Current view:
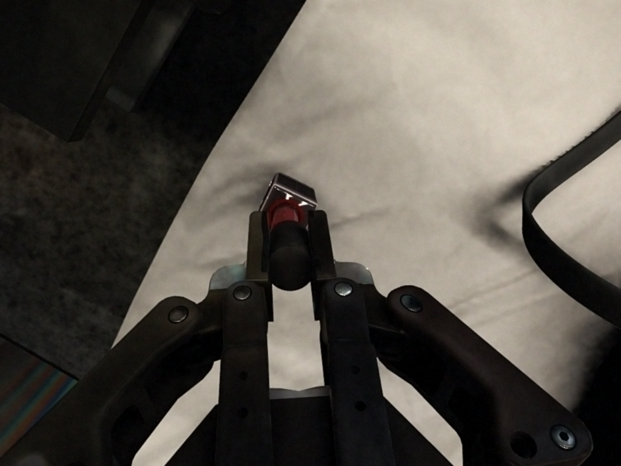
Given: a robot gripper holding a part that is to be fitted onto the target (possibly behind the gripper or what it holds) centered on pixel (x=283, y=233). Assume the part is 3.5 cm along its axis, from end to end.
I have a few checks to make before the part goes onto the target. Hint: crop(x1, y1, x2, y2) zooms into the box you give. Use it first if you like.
crop(240, 200, 340, 300)
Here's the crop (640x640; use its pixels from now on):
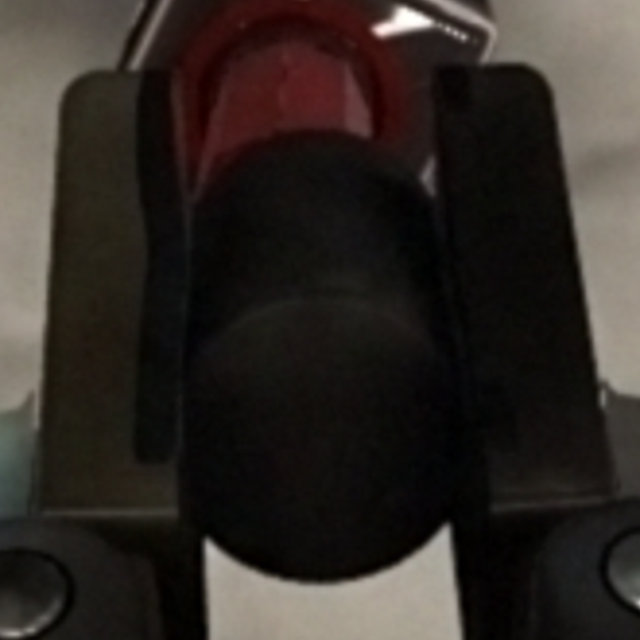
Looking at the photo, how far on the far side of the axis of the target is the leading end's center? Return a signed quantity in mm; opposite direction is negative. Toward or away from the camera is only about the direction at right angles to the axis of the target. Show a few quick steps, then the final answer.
Leading end at (316, 251), target at (280, 216)
Gap along the axis ≈ 14.8 mm
Pushed straight on, it lands at (317, 189)
Its miss has a component of 28.5 px to the near side
Scale that way ≈ 13.68 px/mm
Offset = 28.5 / 13.68 = 2.1 mm
Answer: -2.1
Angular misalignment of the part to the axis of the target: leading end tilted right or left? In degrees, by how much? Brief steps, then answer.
Leading end at (316, 251)
30 mm back along its center line: (320, 410)
If it were straight, that would be at (315, 415)
The difference has a component of 4.5 px right
At about 18.2 px/mm, that's 4.5 / 18.2 = 0.2 mm
Its back end leans asin(0.2 / 30) = 0° that way
Answer: 0°
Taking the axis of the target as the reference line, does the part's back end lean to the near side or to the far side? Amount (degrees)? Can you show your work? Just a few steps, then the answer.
Leading end at (316, 251)
30 mm back along its center line: (320, 410)
If it were straight, that would be at (315, 415)
The difference has a component of 5.2 px to the near side
At about 17.17 px/mm, that's 5.2 / 17.17 = 0.3 mm
Its back end leans asin(0.3 / 30) = 1° that way, so its leading end points to the far side
Answer: 1° to the near side
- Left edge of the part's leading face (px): (187, 248)
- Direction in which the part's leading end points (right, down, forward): [-0.05, -0.27, 0.96]
